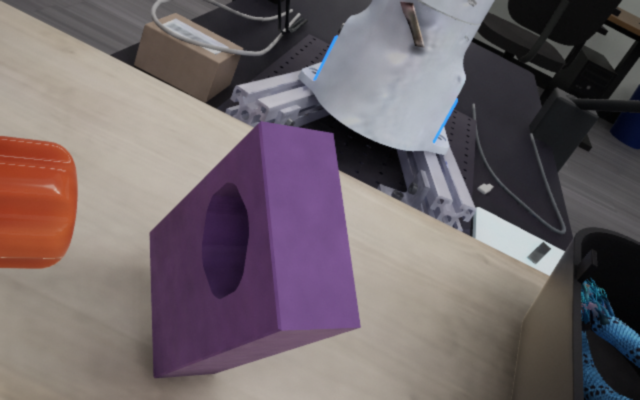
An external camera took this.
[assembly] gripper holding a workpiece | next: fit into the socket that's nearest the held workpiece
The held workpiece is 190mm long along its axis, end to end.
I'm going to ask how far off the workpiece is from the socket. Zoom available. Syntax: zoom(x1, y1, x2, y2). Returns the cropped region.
zoom(10, 30, 350, 370)
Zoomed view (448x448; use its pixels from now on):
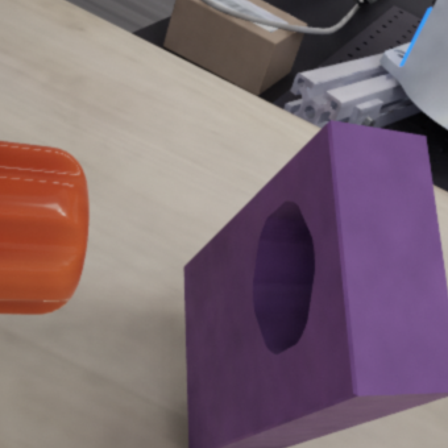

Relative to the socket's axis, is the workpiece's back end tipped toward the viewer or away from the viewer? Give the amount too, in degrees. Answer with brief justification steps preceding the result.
Leading end at (77, 232)
10 mm back along its center line: (16, 228)
If it were straight, that would be at (15, 228)
The difference has a component of 0.1 px toward the viewer
At about 0.69 px/mm, that's 0.1 / 0.69 = 0.1 mm
Its back end leans asin(0.1 / 10) = 1° that way, so its leading end points away from the viewer
Answer: Toward, 1 degree

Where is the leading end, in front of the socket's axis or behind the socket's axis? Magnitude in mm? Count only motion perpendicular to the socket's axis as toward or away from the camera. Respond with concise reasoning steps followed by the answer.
Leading end at (77, 232), socket at (281, 277)
Gap along the axis ≈ 42.3 mm
Pushed straight in, it lands at (294, 247)
Its miss has a component of 11.3 px toward the viewer
Scale that way ≈ 1.93 px/mm
Offset = 11.3 / 1.93 = 5.9 mm
Answer: In front, 5.9 mm

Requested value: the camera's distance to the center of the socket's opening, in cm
17.4 cm
